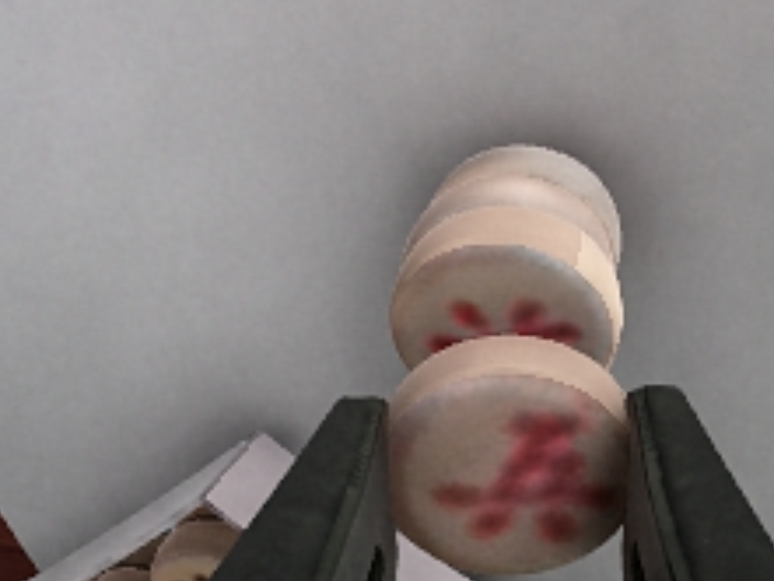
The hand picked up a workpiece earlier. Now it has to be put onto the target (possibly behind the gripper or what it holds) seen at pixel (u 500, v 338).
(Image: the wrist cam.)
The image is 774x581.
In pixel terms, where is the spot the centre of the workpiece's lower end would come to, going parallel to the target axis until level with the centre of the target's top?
x=520, y=378

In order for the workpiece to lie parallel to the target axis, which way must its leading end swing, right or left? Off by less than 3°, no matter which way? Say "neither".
Right

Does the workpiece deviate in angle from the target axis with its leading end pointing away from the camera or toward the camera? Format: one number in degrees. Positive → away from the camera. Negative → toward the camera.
+12

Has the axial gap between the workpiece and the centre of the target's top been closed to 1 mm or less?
No

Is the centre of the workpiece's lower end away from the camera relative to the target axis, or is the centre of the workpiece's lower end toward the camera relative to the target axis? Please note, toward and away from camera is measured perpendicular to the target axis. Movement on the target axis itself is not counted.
Away

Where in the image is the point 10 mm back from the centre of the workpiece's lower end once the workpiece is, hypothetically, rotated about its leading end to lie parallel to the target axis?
x=497, y=498

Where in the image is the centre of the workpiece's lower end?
x=509, y=436

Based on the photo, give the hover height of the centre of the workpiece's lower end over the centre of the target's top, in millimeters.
10.6 mm
